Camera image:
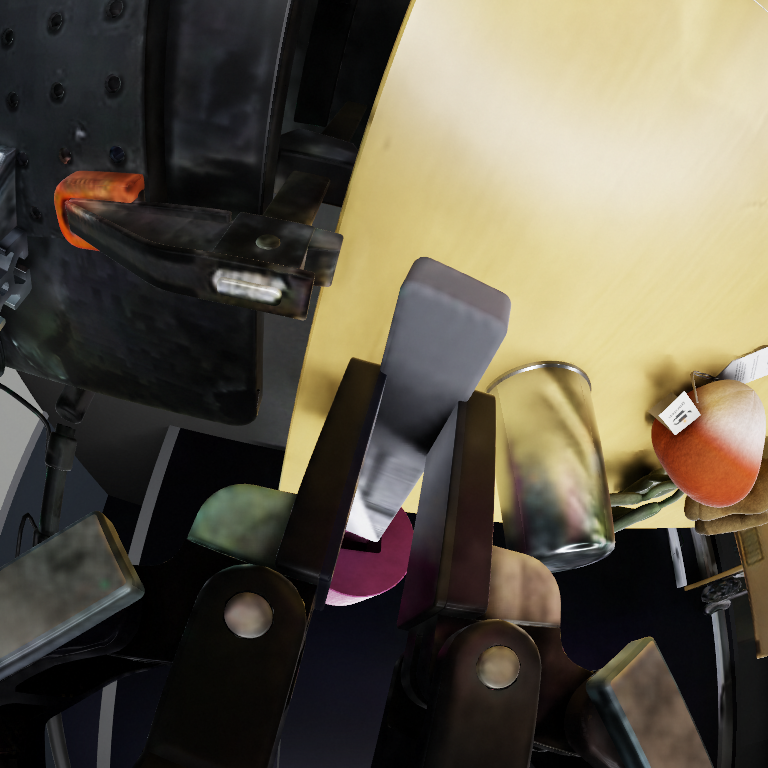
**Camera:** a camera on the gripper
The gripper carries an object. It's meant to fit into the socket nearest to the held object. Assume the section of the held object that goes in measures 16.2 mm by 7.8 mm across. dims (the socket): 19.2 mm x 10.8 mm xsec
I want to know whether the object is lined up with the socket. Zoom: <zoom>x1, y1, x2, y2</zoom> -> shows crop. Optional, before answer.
<zoom>300, 470, 420, 590</zoom>
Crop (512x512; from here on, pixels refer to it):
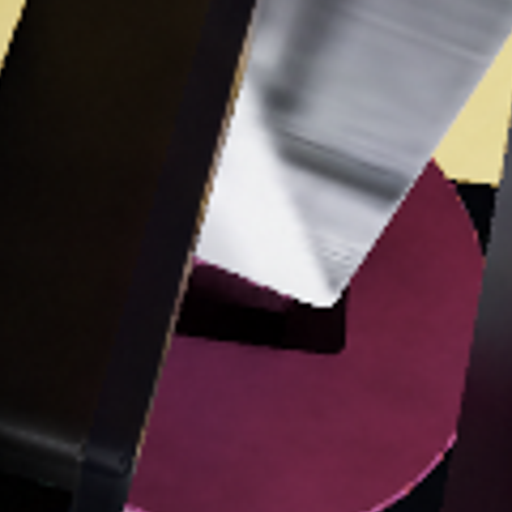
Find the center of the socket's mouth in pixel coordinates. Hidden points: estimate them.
(249, 290)
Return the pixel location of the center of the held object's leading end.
(265, 246)
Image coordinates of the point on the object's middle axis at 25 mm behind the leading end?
(299, 174)
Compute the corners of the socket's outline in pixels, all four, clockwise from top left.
(155, 222), (350, 251), (344, 357), (144, 330)
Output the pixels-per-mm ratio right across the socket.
10.4
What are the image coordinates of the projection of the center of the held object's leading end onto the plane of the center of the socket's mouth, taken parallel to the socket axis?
(262, 249)
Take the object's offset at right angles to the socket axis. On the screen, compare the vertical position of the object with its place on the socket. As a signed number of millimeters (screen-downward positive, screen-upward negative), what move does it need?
+4.2 mm
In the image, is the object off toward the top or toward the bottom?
Top
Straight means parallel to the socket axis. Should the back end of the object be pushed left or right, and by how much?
Right, 7°
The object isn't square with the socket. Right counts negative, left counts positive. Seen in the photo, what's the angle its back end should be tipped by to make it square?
-7°
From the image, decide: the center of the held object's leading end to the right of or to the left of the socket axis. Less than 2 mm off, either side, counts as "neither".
neither
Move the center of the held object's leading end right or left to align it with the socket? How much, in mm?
1.2 mm left
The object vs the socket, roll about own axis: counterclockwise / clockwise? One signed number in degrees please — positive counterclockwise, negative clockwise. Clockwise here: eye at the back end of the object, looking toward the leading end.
-16
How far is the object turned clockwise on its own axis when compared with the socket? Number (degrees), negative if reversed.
16
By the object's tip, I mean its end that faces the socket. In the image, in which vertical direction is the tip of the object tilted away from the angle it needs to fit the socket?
Up
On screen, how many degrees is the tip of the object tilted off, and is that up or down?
2°, up
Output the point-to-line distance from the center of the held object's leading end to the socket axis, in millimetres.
4.4
